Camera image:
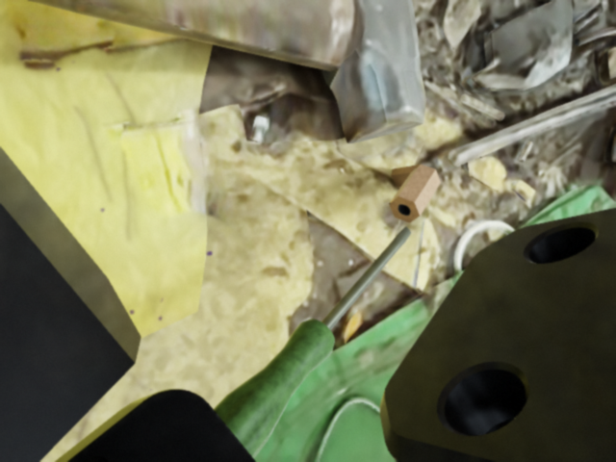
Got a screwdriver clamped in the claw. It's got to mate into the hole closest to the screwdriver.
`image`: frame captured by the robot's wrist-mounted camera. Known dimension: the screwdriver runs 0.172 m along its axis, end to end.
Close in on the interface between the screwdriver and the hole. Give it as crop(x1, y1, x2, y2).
crop(350, 180, 450, 280)
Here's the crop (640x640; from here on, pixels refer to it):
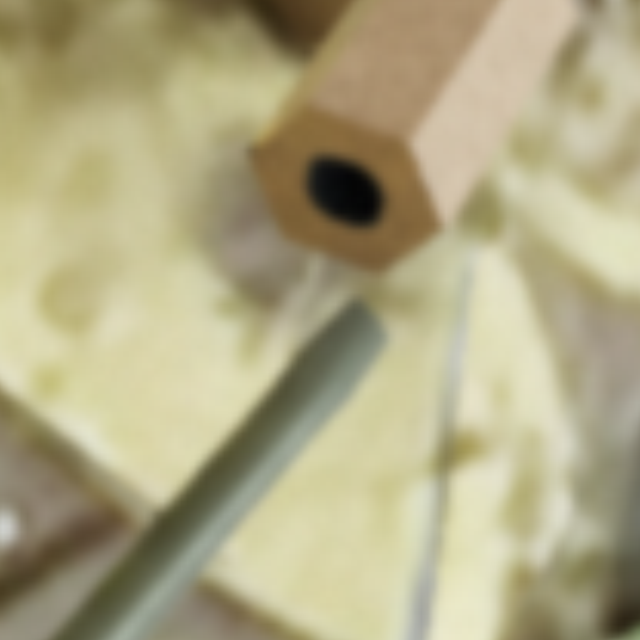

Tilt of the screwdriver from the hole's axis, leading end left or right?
right

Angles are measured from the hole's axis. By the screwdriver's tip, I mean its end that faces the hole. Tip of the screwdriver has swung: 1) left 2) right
2
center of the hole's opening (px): (344, 192)
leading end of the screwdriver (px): (372, 318)
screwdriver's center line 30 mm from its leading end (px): (170, 553)
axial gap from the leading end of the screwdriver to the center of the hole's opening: 9.5 mm
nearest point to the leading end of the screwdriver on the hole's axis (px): (295, 266)
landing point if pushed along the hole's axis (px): (419, 242)
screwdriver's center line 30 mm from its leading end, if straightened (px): (206, 586)
